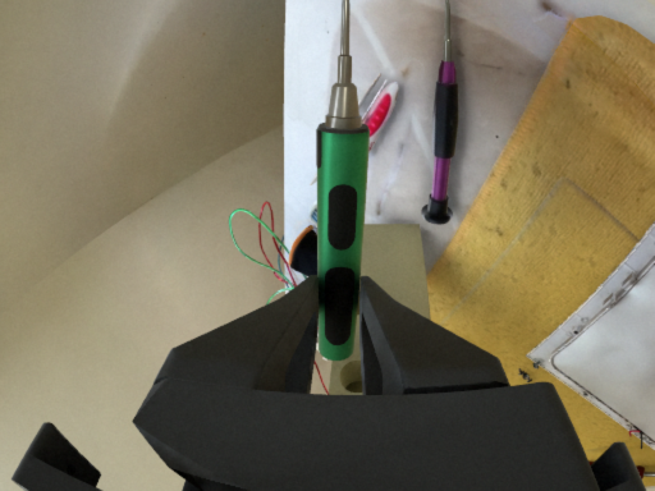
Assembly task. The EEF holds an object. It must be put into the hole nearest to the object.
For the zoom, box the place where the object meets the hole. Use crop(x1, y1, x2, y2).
crop(250, 220, 440, 410)
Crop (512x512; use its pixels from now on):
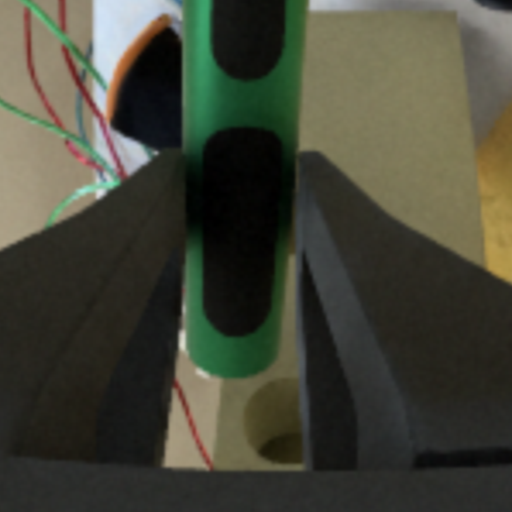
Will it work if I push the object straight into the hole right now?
Not yet. Swing the object's tail end 7° left and 14° closer to the camera, pivoting on its leading end. Move the object 8.5 mm right and 2.9 mm closer to the camera. Then slide it straight in.
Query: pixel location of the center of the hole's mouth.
(290, 420)
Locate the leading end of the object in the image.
(233, 345)
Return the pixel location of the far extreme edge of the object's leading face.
(228, 311)
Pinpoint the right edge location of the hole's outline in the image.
(338, 413)
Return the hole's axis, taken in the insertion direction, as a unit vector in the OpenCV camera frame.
[0.10, 0.70, 0.71]
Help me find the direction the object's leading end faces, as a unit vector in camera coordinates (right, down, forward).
[-0.01, 0.86, 0.52]
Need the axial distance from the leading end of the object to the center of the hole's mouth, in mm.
29.7 mm
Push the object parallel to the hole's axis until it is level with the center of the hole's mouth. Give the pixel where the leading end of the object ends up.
(245, 412)
